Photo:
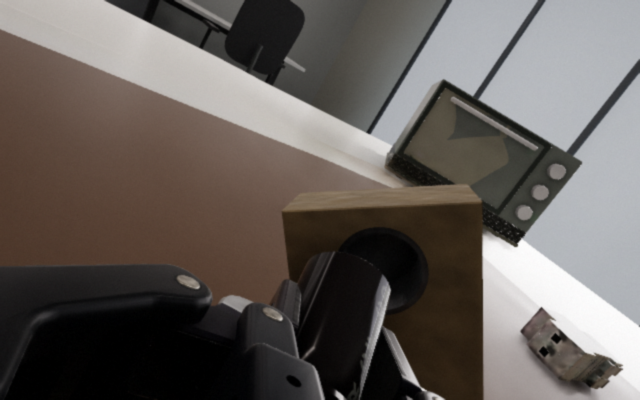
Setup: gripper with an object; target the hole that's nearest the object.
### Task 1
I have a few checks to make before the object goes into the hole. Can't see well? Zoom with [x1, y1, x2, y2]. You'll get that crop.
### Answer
[240, 160, 480, 400]
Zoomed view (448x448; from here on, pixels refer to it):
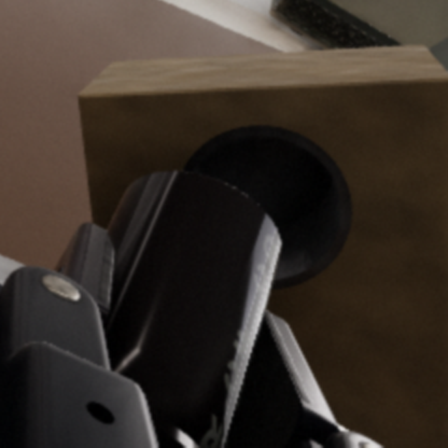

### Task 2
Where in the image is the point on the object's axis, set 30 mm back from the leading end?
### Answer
[144, 374]

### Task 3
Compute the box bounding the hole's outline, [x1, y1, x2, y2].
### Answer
[184, 135, 340, 280]

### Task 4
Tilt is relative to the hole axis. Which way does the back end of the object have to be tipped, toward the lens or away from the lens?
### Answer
Toward the lens

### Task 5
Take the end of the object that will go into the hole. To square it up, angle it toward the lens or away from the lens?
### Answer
Away from the lens

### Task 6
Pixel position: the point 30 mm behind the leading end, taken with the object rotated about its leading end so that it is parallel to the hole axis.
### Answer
[176, 312]

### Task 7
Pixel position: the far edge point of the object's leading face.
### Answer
[198, 272]

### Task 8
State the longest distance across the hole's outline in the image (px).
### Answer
157 px

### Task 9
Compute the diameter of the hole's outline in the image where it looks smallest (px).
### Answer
143 px

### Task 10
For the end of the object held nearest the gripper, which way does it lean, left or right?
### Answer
left

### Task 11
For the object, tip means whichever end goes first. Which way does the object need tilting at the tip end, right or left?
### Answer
Left

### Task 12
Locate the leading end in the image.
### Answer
[200, 225]

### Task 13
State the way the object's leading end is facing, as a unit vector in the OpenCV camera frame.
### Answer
[0.34, -0.63, 0.70]

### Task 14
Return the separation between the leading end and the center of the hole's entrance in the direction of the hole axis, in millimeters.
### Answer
15.0 mm

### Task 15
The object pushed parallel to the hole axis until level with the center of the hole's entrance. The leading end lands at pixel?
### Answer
[209, 193]

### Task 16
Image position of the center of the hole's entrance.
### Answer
[261, 209]

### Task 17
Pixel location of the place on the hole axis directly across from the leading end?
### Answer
[258, 242]

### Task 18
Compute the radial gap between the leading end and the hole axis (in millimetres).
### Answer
10.8 mm
